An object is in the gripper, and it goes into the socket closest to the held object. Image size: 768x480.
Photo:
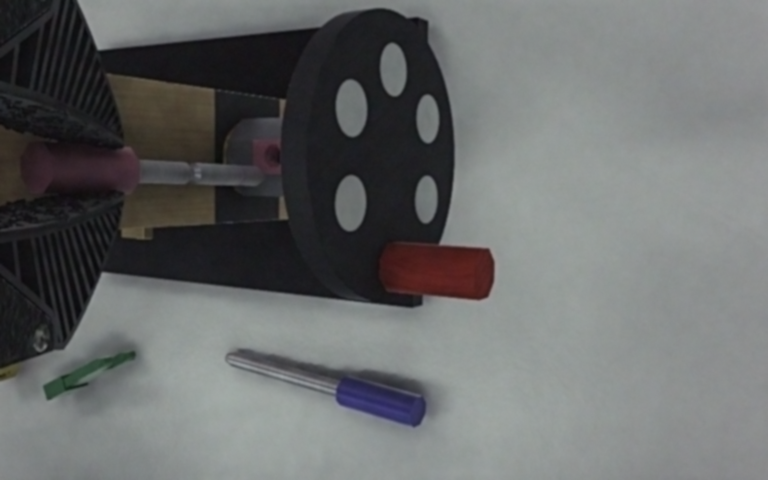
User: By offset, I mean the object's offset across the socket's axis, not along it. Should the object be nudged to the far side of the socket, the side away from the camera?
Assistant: No
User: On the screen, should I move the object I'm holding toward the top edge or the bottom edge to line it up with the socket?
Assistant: top
